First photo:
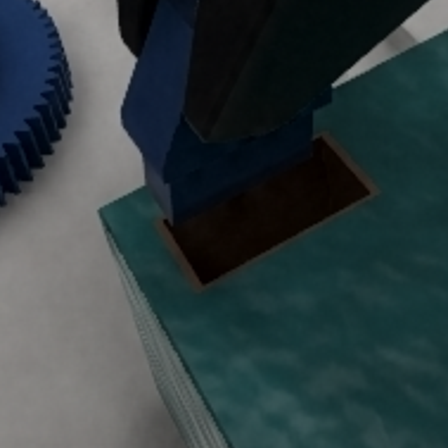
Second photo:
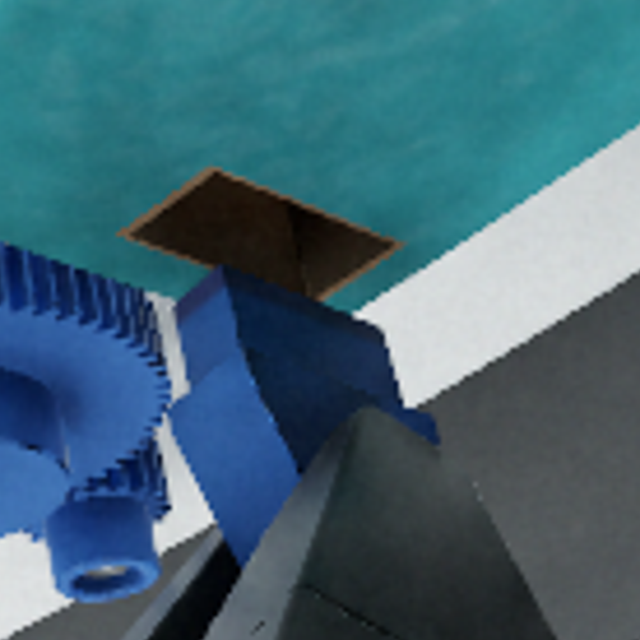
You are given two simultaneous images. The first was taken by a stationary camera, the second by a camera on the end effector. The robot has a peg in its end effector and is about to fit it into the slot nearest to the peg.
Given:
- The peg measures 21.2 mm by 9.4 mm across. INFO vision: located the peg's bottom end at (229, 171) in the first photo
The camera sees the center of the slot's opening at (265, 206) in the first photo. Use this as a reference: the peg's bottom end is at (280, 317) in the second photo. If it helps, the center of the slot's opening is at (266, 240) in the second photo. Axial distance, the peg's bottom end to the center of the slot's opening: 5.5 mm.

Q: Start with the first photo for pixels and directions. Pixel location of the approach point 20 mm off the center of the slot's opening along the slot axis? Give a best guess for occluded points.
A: (241, 85)
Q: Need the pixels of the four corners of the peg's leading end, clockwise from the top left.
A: (145, 186), (280, 120), (312, 157), (173, 228)
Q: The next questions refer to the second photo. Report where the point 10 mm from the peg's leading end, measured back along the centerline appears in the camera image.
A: (303, 415)
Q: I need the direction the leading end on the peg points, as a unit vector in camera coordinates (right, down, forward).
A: [-0.18, -0.66, 0.73]
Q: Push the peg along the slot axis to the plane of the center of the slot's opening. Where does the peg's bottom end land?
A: (266, 262)
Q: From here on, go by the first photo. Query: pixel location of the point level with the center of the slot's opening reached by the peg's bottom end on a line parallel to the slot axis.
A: (236, 202)
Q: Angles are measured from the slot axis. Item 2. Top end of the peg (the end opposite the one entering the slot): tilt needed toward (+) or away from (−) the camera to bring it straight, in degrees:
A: -2°
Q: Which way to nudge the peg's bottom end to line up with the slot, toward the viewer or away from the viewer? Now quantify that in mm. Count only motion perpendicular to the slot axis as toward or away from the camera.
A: Toward, 1.3 mm
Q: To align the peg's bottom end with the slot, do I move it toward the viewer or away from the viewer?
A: Toward
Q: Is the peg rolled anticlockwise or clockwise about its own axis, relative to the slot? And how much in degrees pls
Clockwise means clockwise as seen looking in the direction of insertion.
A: Anticlockwise, 3 degrees
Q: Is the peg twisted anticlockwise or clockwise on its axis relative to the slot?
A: Anticlockwise
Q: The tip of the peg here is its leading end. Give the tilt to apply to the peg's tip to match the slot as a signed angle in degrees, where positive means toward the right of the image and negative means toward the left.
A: +7°
